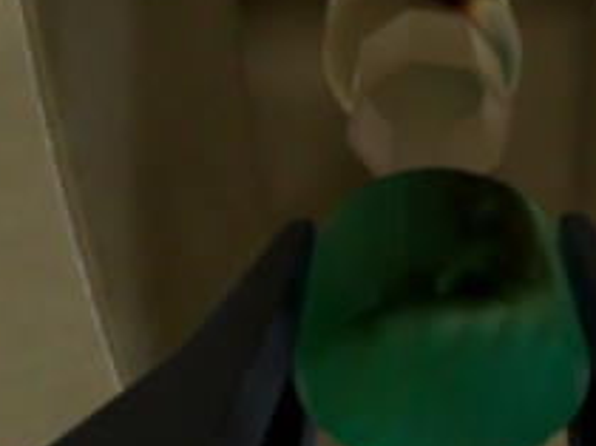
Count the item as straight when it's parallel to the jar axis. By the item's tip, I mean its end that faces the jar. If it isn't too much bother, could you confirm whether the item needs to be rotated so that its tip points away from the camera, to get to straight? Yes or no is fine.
No

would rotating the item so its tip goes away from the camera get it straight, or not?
no

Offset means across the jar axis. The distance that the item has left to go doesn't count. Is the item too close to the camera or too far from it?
Too far

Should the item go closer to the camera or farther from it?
Closer

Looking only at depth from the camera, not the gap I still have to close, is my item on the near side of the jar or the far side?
It's on the far side.
